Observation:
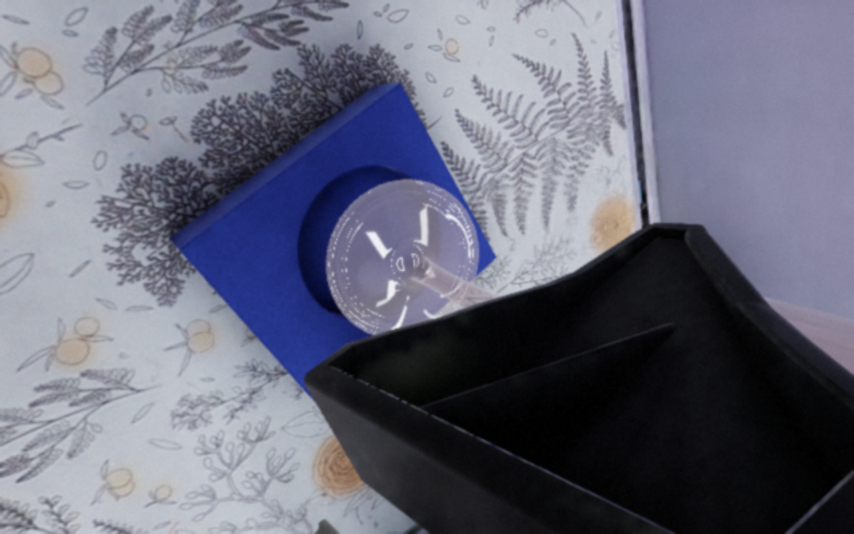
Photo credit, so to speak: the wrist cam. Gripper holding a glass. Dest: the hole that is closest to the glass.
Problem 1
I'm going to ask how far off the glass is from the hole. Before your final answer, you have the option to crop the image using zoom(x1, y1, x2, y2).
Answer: zoom(260, 50, 640, 430)
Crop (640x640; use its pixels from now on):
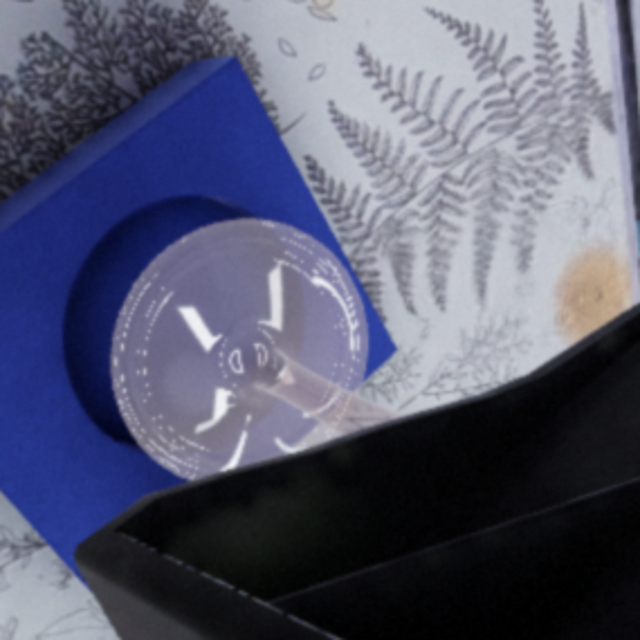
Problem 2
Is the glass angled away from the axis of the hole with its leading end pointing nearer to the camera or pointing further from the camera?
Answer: further
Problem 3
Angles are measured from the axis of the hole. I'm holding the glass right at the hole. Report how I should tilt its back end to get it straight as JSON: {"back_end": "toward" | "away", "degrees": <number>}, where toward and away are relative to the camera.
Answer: {"back_end": "away", "degrees": 8}
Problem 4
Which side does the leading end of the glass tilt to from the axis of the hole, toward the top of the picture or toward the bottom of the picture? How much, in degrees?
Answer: up, 3 deg
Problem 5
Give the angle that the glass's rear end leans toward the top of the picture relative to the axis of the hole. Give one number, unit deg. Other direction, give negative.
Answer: -3
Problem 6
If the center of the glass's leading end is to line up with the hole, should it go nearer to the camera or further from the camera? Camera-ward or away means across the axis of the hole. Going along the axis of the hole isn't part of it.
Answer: nearer
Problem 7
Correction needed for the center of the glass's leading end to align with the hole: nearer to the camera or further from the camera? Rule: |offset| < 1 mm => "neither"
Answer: nearer
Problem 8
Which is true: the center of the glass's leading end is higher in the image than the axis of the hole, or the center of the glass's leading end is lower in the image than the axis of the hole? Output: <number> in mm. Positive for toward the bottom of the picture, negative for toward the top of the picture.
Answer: 1.0
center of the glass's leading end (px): (243, 355)
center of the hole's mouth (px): (192, 330)
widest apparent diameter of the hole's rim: 267 px
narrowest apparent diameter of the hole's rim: 236 px
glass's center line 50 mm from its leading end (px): (327, 403)
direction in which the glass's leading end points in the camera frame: [-0.39, -0.22, 0.90]
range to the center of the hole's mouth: 26.1 cm
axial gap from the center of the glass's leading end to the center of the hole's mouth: 14.6 mm
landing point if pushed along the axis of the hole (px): (217, 344)
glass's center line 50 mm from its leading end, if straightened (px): (357, 401)
